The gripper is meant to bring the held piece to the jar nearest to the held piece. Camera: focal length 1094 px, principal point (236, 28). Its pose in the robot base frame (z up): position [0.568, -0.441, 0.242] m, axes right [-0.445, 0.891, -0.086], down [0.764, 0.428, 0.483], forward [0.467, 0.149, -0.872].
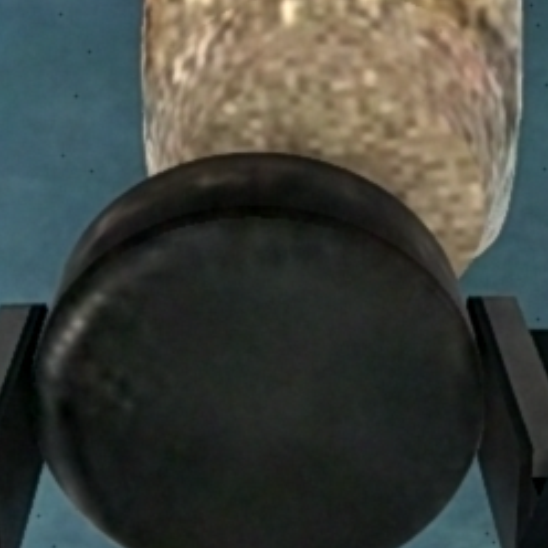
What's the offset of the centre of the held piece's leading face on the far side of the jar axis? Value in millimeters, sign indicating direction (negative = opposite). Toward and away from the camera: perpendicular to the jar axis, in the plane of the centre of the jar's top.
8
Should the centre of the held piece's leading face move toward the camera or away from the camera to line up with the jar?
Toward
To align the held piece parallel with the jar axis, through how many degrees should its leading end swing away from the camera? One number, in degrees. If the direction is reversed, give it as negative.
-9
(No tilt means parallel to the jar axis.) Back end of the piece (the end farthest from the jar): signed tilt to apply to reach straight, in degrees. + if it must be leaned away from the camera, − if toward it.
9°
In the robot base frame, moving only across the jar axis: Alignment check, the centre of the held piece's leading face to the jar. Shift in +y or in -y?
+y
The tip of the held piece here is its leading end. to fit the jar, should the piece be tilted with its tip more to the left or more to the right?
right
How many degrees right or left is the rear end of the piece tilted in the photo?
3° right.
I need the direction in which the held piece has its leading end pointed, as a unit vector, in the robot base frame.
[0.17, 0.02, -0.99]
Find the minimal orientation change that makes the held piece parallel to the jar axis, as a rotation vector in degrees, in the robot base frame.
[-1, 10, 0]
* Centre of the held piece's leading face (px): (257, 336)
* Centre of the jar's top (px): (326, 213)
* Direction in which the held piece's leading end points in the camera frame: [0.03, -0.33, 0.94]
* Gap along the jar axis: 22 mm
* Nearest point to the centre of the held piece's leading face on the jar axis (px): (324, 303)
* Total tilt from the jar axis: 10 degrees
